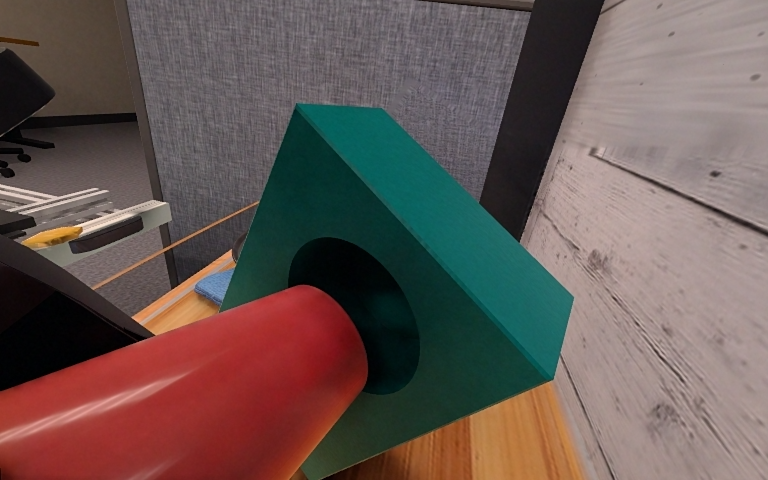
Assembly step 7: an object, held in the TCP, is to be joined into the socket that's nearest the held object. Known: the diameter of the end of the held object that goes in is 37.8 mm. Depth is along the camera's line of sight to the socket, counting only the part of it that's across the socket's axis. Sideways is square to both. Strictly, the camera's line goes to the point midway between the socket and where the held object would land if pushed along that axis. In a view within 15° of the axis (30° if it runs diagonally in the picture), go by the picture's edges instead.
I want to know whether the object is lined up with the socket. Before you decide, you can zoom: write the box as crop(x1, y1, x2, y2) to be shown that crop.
crop(70, 70, 480, 480)
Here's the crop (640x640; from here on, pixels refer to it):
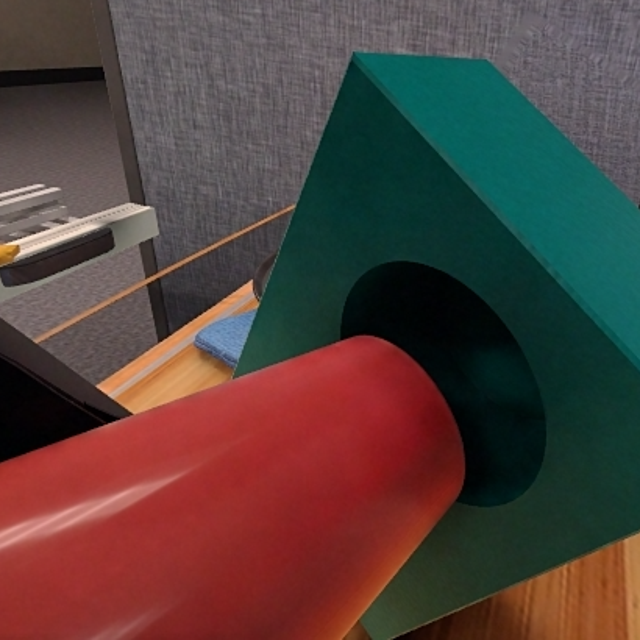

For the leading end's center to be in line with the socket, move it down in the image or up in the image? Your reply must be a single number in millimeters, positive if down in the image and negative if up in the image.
-1

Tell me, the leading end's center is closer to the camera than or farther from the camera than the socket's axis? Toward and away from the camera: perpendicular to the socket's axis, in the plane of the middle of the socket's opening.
Farther

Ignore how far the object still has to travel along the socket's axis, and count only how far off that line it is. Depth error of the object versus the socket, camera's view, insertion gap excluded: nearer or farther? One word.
farther

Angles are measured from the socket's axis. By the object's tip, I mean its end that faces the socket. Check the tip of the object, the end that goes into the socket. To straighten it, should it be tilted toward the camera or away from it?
Away from it

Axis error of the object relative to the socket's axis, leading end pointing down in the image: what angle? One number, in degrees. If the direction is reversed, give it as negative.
1

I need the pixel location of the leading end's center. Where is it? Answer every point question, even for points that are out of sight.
(394,422)

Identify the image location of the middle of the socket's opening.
(429,388)

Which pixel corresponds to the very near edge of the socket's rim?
(508,329)

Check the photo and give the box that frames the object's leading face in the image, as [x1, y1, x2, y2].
[334, 333, 467, 508]

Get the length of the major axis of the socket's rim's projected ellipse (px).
272 px

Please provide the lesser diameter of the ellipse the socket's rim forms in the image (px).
168 px

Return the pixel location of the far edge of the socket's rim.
(372,430)

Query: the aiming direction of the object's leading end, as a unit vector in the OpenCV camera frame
[0.60, -0.28, 0.75]
